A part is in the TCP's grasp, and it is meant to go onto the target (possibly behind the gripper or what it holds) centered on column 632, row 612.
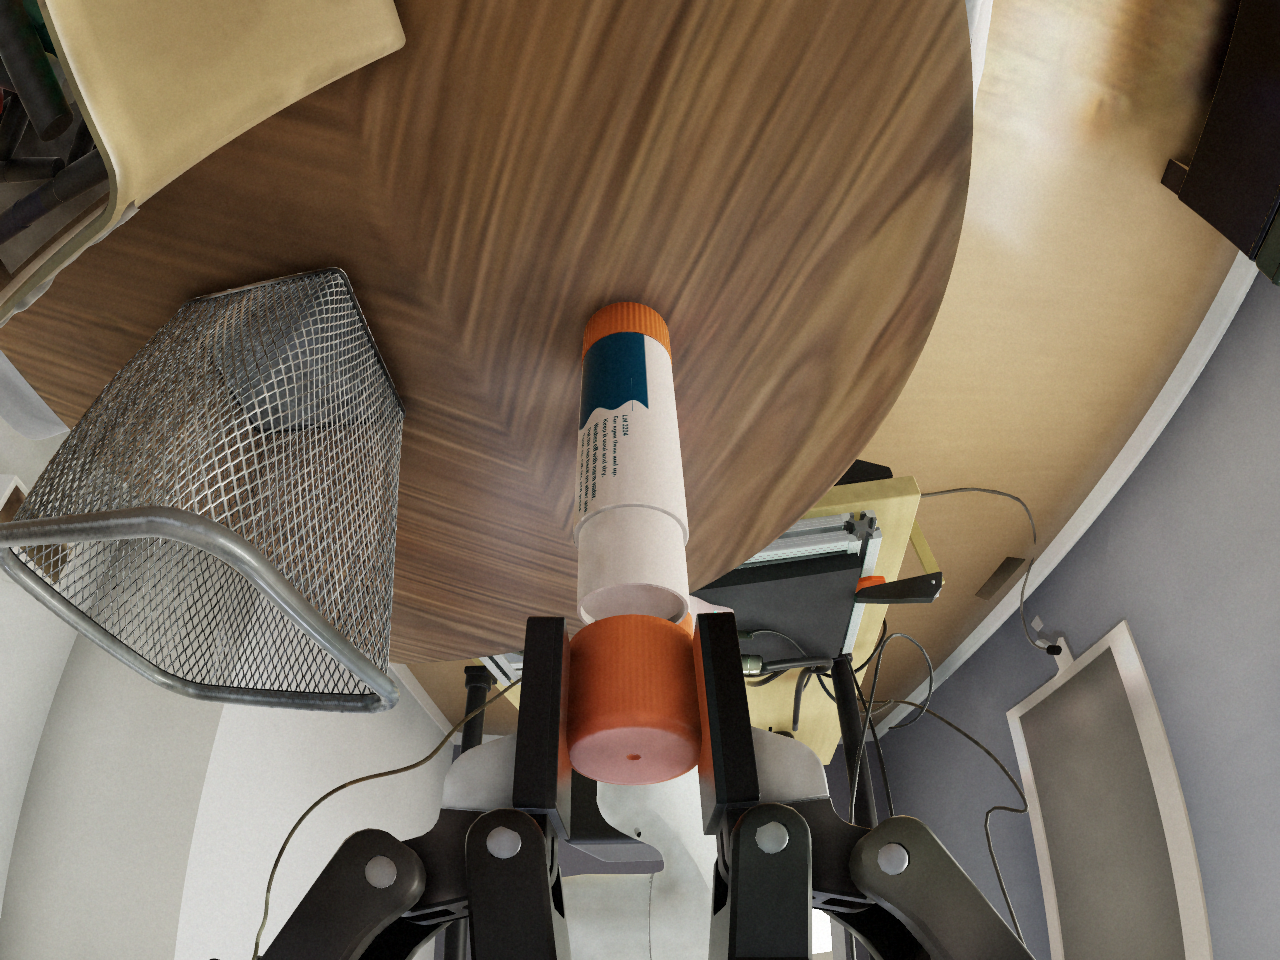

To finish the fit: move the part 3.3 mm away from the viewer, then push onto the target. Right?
No. That move goes the wrong way. Tilt the part's back end 14 degrees away from the viewer, pivoting on its leading end. Move the part 3.3 mm toward the viewer. Then slide it straight on.
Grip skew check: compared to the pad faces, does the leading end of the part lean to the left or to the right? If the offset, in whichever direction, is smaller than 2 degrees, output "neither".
neither
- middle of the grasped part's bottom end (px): [632, 656]
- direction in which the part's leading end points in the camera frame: [-0.02, -0.58, 0.81]
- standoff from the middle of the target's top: 9.0 mm
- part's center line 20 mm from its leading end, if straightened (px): [634, 746]
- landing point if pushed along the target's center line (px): [631, 619]
